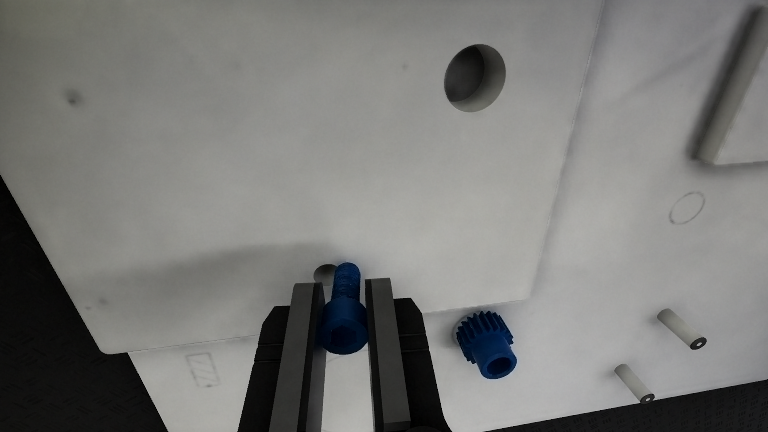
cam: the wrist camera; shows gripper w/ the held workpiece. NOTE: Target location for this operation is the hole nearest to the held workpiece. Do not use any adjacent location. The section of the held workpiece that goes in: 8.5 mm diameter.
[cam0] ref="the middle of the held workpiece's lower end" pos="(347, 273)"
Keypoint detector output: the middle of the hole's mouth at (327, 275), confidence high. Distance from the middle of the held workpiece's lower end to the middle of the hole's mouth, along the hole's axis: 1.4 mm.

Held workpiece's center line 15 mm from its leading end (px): (345, 304)
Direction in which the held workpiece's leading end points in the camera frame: [-0.05, -0.45, 0.89]
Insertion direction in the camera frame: [-0.17, -0.48, 0.86]
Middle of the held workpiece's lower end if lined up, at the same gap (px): (327, 278)
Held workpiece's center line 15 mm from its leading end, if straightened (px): (352, 305)
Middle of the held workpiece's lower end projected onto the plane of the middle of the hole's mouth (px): (347, 270)
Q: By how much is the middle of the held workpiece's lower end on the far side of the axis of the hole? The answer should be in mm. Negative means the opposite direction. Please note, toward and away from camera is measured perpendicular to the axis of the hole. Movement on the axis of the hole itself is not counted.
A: -1
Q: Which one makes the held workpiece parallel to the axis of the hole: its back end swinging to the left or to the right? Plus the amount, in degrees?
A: 7° right
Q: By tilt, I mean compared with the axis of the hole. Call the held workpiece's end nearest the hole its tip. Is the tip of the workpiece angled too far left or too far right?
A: Too far right
